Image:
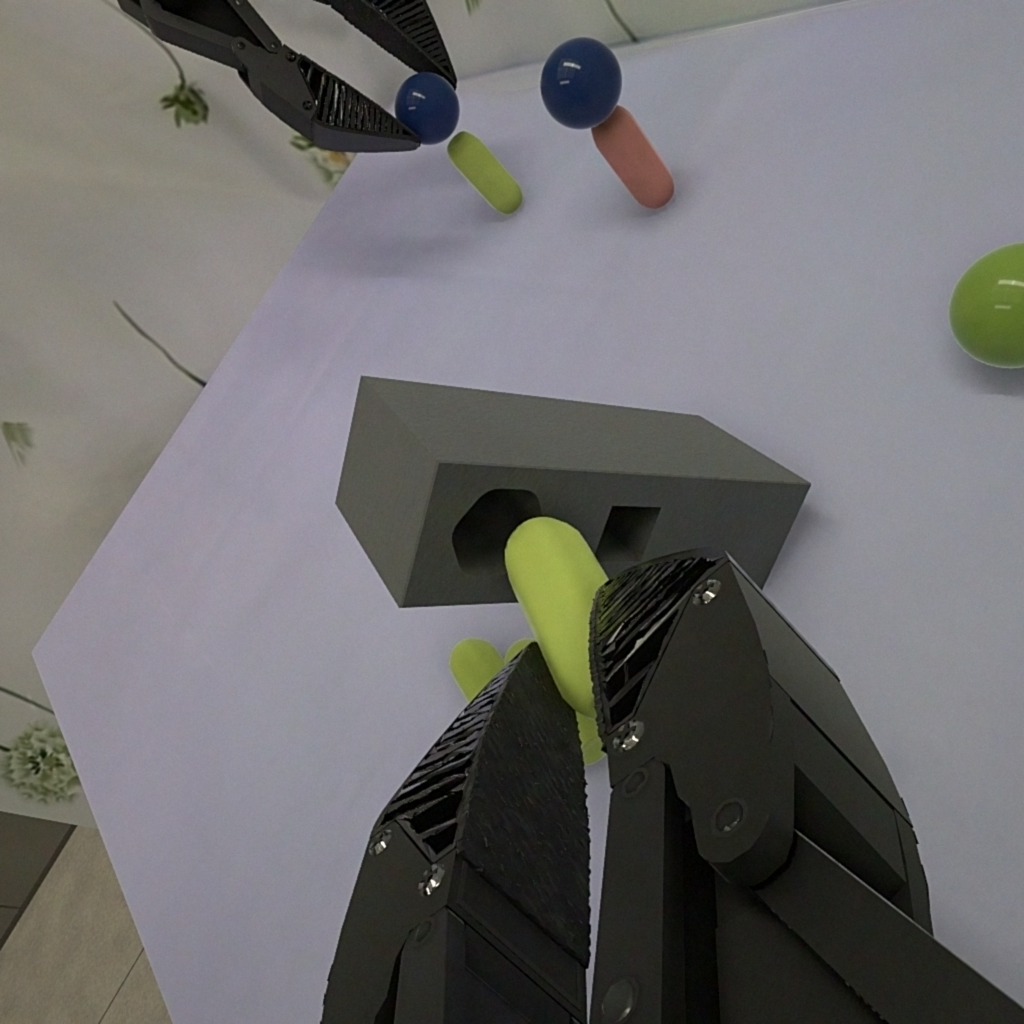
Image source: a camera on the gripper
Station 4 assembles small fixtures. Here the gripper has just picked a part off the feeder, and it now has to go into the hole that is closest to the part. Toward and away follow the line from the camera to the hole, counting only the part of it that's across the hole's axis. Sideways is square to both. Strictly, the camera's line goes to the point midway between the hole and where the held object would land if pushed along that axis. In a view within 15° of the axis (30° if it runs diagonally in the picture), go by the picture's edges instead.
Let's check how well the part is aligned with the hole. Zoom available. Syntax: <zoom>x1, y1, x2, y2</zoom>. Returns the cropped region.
<zoom>430, 450, 700, 720</zoom>
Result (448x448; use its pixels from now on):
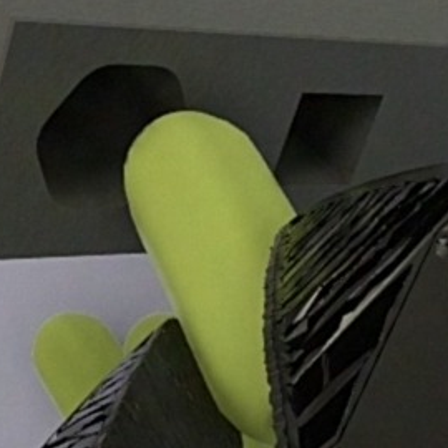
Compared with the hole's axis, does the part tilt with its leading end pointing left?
No
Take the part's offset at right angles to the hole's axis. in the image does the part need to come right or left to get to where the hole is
left
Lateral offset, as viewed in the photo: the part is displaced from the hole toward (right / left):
Right
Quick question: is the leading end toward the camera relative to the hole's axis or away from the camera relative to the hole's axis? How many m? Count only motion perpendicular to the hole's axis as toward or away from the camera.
Away, 0.0064 m
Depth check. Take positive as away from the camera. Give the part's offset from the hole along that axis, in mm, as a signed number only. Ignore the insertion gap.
+6.4
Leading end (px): (173, 146)
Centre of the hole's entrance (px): (115, 138)
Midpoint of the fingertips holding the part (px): (255, 294)
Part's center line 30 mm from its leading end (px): (246, 285)
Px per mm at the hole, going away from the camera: 5.1
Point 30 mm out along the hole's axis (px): (217, 253)
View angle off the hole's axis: 42 degrees
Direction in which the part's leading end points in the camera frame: [-0.29, -0.58, 0.76]
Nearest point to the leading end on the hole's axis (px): (124, 148)
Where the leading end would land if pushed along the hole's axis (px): (164, 136)
